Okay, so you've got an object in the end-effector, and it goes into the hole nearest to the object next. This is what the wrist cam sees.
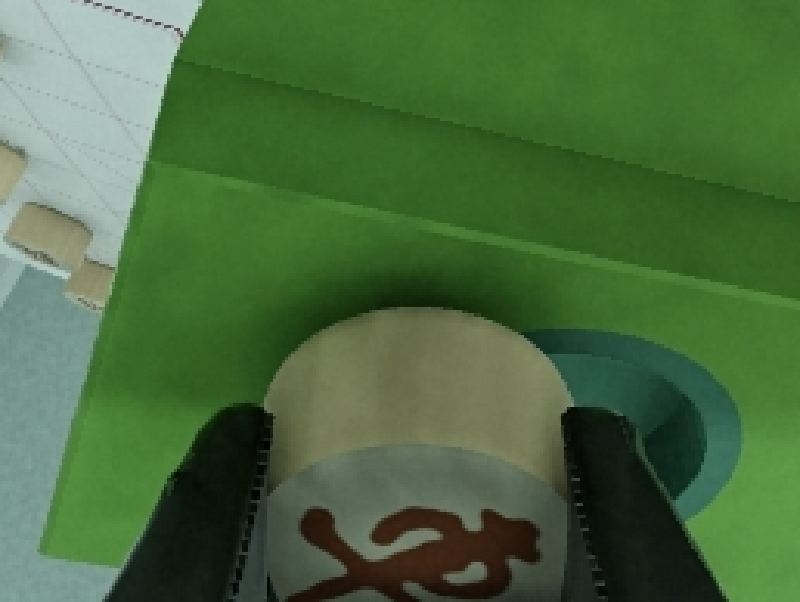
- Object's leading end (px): [418, 414]
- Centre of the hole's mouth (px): [551, 454]
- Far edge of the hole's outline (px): [552, 543]
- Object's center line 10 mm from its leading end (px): [416, 531]
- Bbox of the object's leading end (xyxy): [264, 300, 574, 516]
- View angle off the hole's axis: 57°
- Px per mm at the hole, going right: 11.3
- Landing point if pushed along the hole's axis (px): [418, 366]
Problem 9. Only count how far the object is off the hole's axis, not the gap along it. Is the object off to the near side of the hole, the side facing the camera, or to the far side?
near
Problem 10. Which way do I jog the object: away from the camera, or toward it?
away
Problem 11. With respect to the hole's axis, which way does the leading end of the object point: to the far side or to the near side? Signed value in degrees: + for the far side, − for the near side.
5
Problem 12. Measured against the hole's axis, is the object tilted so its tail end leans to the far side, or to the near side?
Near side
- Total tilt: 5°
